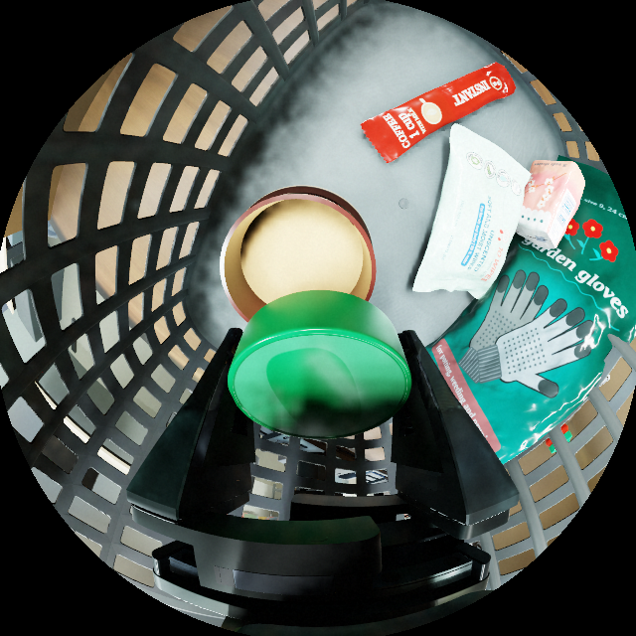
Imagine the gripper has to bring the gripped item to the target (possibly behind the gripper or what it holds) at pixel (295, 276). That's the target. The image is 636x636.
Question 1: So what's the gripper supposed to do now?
Swing the gripped item's rear end 3° closer to the camera, pivoting on its leading end. Shift the gripped item 13 mm left and 34 mm closer to the camera. Then slide it straight on.

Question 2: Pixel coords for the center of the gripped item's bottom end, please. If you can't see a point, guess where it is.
(319, 361)

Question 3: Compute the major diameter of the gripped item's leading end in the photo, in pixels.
158 px

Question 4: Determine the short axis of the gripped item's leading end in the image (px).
115 px

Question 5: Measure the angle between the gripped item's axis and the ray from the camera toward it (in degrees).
46°

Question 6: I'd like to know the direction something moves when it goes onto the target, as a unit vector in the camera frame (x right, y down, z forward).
[0.02, -0.52, 0.85]

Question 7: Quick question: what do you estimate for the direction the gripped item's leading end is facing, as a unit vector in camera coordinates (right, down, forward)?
[0.02, -0.57, 0.82]

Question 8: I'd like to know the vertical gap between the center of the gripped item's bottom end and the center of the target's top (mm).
7 mm

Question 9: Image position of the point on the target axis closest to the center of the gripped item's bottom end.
(293, 283)

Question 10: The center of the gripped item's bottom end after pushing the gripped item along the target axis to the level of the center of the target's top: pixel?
(320, 351)
